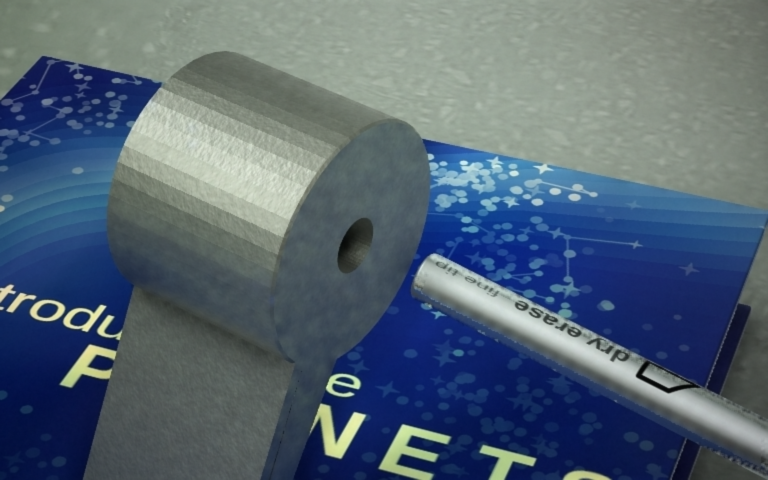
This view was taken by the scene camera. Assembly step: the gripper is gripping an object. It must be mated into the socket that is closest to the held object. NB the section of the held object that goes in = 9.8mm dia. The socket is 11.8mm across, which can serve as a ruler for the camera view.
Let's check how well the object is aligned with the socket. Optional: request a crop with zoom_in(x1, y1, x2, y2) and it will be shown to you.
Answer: zoom_in(300, 140, 600, 440)
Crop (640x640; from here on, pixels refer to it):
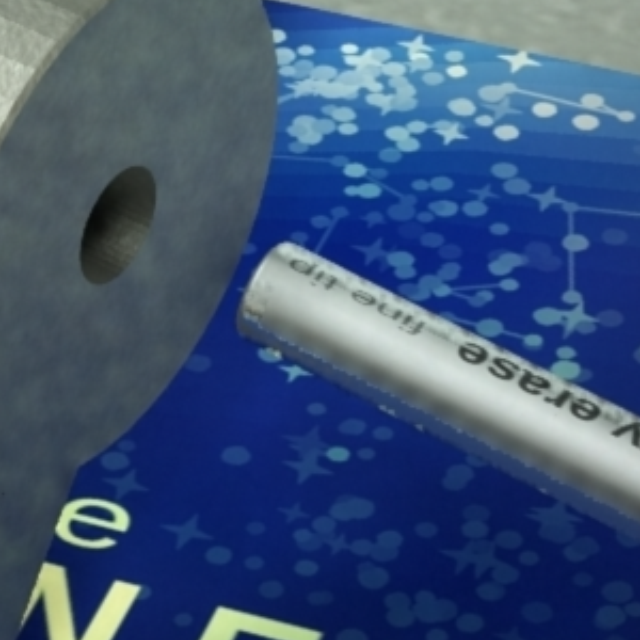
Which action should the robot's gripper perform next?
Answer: Tilt the object's rear end 2 deg up in the image and 8 deg closer to the camera, pivoting on its leading end. Then slide it straight in.
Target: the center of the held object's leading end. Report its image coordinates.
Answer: (260, 287)
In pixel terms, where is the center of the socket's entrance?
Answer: (118, 225)
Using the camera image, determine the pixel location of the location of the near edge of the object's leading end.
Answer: (245, 280)
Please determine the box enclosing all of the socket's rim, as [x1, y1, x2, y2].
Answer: [79, 165, 156, 284]
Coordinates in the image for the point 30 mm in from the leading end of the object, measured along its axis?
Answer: (549, 433)
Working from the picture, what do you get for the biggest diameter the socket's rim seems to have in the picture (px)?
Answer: 128 px
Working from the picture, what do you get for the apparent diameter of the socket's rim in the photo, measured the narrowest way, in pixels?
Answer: 60 px
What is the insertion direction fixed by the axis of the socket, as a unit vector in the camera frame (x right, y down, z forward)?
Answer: [-0.81, -0.36, 0.46]
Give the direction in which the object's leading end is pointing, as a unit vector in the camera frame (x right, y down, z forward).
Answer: [-0.84, -0.42, 0.33]
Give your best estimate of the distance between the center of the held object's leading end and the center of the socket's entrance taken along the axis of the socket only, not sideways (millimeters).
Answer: 15.6 mm
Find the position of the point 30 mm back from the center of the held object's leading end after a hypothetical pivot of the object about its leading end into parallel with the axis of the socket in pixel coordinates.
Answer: (541, 414)
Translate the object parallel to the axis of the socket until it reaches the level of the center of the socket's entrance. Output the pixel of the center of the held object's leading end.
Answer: (122, 224)
